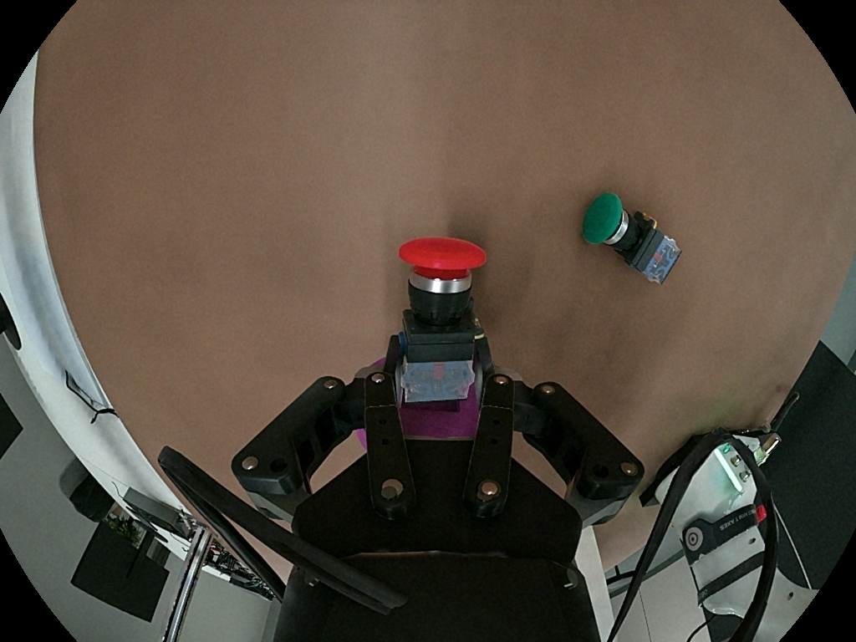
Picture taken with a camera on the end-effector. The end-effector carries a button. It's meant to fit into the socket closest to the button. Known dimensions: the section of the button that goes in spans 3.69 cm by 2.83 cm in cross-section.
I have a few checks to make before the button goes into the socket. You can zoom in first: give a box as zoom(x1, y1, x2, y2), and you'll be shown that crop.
zoom(200, 160, 610, 570)
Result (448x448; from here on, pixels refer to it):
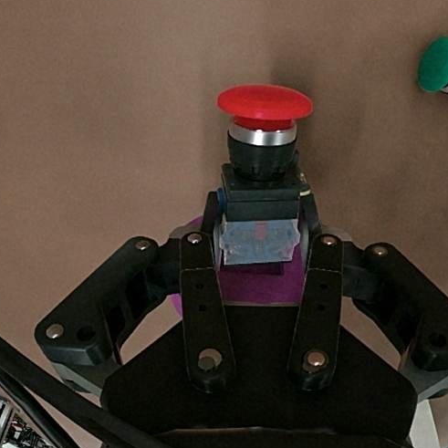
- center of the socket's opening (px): [251, 256]
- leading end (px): [253, 248]
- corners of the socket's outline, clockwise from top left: [222, 237], [282, 241], [284, 275], [217, 271]
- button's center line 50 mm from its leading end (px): [260, 157]
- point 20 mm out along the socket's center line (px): [253, 231]
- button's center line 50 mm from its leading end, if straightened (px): [261, 161]
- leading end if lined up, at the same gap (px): [255, 217]
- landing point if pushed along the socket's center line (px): [249, 288]
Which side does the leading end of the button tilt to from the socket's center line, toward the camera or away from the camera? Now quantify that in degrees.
toward, 4°
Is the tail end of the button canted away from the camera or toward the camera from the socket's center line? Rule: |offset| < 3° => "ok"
away
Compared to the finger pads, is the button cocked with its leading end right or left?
left
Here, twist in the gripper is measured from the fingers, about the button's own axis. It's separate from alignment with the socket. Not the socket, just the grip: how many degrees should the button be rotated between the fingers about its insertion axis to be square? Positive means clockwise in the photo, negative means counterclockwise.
11°
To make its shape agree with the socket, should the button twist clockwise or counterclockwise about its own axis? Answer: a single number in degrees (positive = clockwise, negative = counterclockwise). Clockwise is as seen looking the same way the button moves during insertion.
11
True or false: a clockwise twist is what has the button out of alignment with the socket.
False
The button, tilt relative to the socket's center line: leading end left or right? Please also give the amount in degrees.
0°
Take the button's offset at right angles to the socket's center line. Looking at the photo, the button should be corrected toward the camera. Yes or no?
No
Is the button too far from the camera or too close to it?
Too close to the camera, by 26.5 mm.
